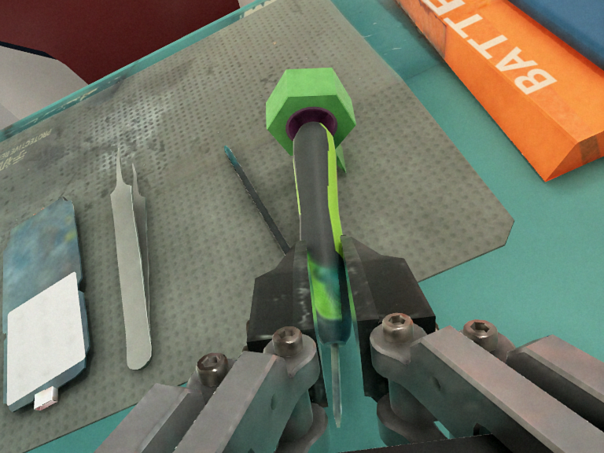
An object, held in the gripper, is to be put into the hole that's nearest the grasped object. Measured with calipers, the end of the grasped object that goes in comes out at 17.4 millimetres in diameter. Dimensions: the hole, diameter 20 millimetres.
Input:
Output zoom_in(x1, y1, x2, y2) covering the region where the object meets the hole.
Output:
zoom_in(220, 70, 420, 270)
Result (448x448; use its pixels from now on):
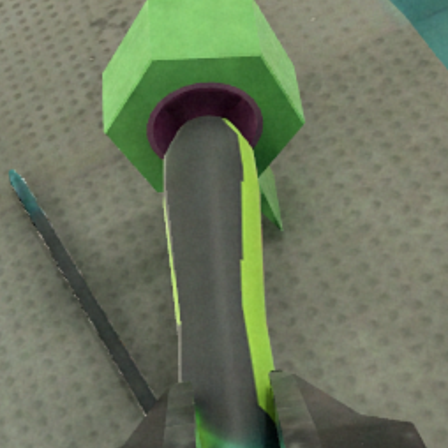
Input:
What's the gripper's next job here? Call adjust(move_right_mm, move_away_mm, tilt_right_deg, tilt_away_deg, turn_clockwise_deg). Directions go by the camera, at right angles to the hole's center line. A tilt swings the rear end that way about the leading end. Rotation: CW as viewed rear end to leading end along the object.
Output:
adjust(-0.1, 0.2, 1, -1, 0)
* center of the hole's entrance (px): (204, 129)
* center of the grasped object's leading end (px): (206, 135)
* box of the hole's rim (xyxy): [152, 87, 257, 167]
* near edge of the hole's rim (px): (200, 87)
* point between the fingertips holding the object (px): (229, 390)
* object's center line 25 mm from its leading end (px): (215, 236)
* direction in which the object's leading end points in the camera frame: [-0.05, -0.83, 0.55]
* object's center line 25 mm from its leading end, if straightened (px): (217, 234)
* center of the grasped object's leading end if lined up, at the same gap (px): (205, 136)
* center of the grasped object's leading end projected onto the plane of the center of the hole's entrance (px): (205, 128)
